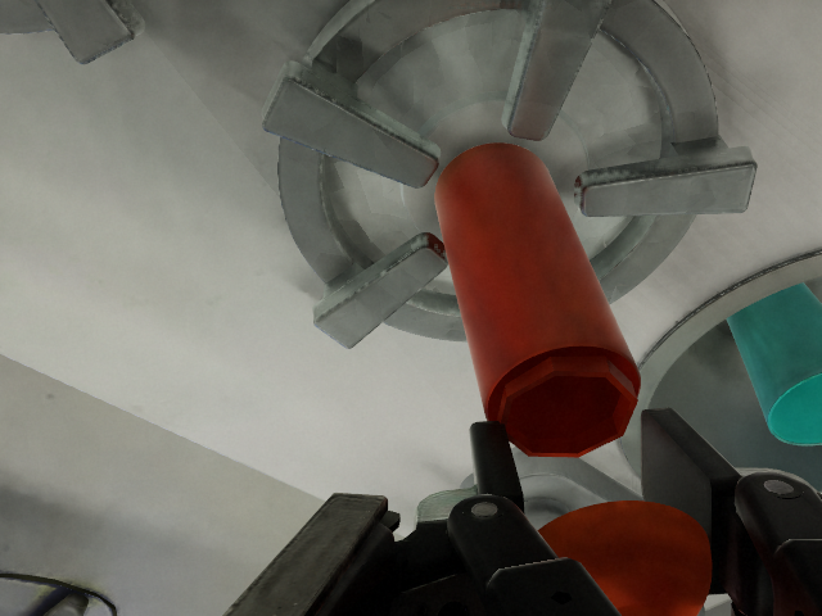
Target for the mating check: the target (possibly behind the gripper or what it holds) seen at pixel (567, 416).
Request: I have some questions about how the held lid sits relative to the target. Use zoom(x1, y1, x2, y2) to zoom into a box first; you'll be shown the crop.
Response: zoom(412, 206, 822, 616)
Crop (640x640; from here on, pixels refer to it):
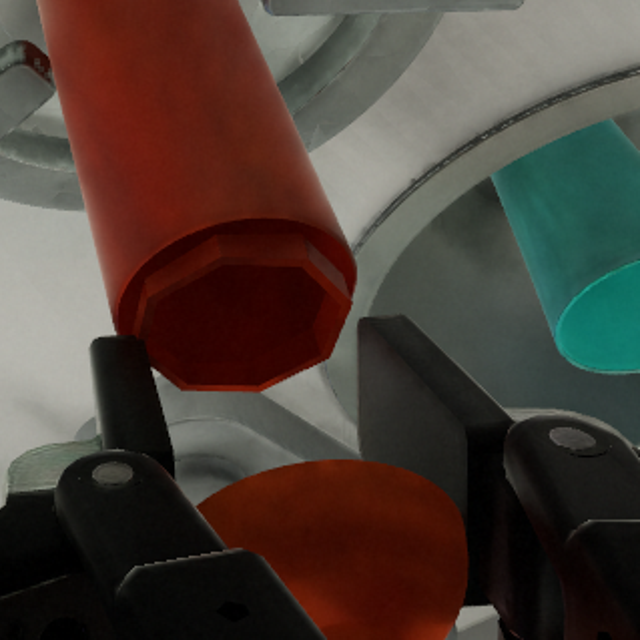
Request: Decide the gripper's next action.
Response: Tilt the held lid's rear end 7° away from the camera, pivoting on its leading end. Shift the held lid 2.9 mm towards the camera. Then push it straight on.
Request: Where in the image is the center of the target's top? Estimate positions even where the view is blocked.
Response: [242, 328]
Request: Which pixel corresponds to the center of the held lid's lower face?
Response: [308, 556]
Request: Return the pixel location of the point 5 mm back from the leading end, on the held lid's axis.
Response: [318, 595]
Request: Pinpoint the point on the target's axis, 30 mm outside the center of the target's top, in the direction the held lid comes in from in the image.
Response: [291, 529]
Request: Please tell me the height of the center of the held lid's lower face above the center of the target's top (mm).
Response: 32.1
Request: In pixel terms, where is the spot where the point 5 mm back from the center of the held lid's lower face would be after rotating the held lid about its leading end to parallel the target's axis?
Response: [318, 597]
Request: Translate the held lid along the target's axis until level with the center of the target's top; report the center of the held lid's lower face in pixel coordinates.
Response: [253, 340]
